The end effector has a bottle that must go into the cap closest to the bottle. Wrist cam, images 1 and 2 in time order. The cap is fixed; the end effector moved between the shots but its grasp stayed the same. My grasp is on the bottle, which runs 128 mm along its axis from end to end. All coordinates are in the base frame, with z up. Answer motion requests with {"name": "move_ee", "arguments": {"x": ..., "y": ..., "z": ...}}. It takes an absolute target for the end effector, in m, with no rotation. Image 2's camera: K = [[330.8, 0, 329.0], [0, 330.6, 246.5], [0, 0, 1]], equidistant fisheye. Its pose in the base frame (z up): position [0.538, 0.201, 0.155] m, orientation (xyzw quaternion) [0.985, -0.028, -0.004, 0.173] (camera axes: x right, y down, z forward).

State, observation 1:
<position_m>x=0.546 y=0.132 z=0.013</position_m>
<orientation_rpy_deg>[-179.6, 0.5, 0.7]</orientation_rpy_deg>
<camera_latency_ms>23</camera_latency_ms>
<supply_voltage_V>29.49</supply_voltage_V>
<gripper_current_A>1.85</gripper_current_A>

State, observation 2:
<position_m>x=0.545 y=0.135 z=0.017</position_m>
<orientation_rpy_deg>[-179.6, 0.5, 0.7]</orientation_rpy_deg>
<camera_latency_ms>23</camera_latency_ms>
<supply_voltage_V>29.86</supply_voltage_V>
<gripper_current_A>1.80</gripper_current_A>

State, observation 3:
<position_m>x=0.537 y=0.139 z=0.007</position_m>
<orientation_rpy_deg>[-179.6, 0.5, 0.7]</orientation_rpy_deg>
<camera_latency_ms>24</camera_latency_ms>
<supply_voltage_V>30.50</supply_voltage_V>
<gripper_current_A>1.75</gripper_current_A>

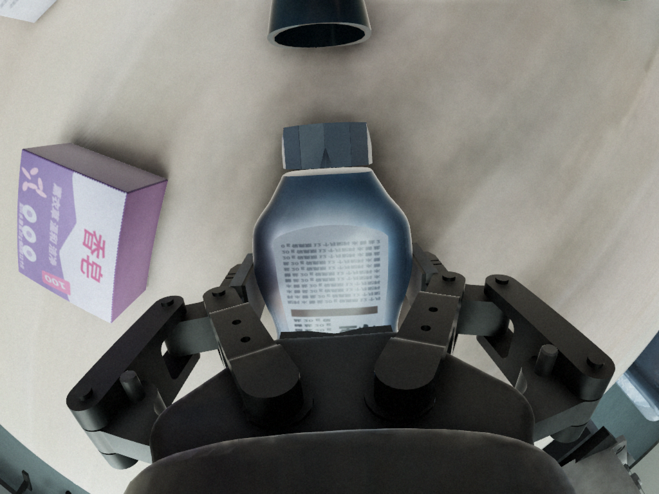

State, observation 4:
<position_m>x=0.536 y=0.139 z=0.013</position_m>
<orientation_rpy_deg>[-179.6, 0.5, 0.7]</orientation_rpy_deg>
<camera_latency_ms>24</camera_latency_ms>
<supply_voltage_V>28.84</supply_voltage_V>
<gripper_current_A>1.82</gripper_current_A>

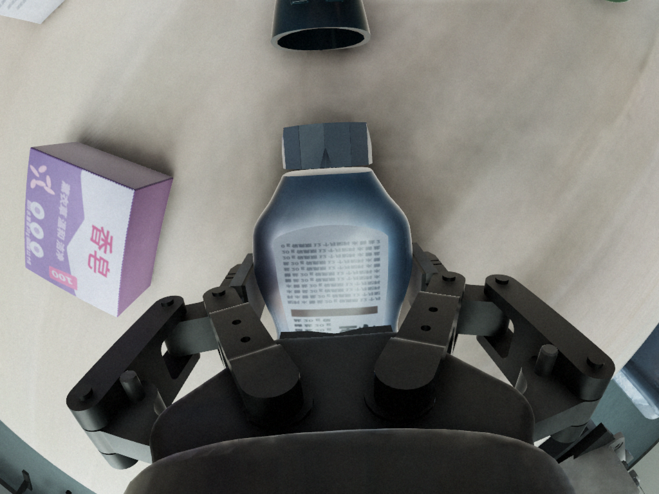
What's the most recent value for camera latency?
24 ms
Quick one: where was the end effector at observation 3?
x=0.537 y=0.139 z=0.007
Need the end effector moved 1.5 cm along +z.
{"name": "move_ee", "arguments": {"x": 0.536, "y": 0.139, "z": 0.028}}
